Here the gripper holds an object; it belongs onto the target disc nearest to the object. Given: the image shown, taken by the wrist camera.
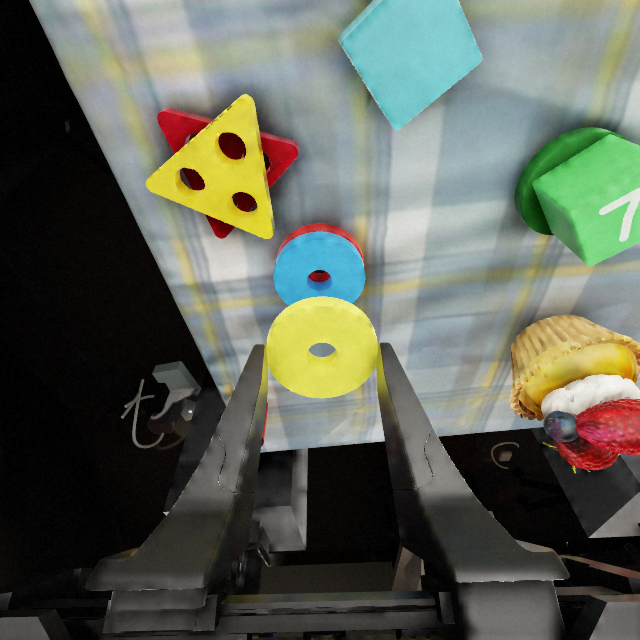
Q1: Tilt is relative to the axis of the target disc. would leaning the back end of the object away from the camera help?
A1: yes
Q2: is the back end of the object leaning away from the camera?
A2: no
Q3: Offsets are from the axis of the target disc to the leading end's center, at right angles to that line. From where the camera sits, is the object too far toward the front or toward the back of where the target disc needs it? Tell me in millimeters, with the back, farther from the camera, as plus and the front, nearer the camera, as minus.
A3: +5.2 mm
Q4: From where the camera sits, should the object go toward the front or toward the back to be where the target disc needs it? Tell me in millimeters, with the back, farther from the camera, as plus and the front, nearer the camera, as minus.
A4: -5.2 mm
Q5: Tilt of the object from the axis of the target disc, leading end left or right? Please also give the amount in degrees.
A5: 0°
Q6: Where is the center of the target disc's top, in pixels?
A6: (319, 280)
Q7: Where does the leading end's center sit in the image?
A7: (321, 344)
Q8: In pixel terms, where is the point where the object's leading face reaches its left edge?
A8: (267, 345)
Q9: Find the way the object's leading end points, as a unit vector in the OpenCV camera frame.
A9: [-0.01, -0.50, 0.87]
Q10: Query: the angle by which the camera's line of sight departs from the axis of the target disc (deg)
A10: 34°
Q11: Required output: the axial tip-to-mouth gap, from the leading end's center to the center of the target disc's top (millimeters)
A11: 38.3 mm
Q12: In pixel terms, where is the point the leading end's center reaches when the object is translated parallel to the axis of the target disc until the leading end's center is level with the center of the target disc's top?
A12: (320, 289)
